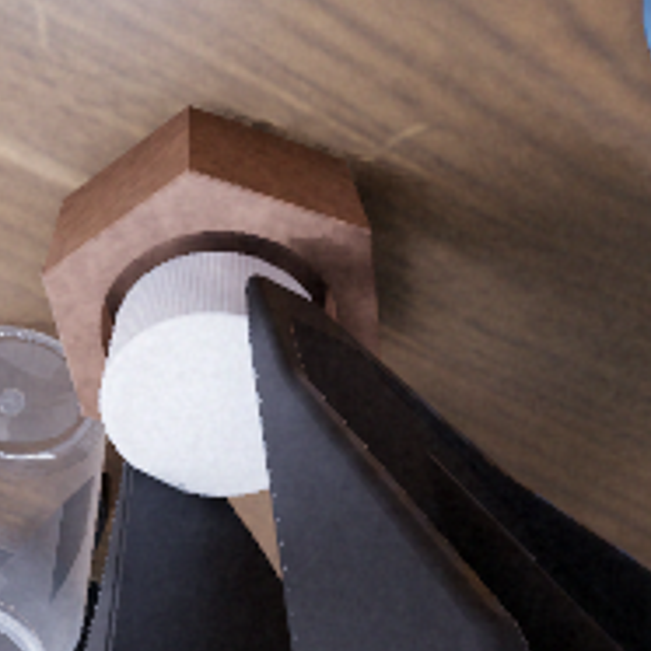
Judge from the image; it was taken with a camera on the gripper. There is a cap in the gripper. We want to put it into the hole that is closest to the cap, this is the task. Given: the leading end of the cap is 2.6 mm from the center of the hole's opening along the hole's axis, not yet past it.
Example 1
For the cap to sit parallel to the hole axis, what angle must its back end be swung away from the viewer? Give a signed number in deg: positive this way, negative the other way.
2.3
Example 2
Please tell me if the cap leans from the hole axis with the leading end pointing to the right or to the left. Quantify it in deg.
3.3° right
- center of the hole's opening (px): x=218, y=331
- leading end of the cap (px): x=218, y=340
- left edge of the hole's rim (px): x=100, y=336
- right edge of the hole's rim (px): x=336, y=326
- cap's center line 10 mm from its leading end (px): x=217, y=378
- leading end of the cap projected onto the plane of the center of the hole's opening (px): x=218, y=331
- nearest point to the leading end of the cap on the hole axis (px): x=218, y=340
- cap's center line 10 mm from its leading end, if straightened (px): x=220, y=380
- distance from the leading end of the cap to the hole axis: 0.1 mm
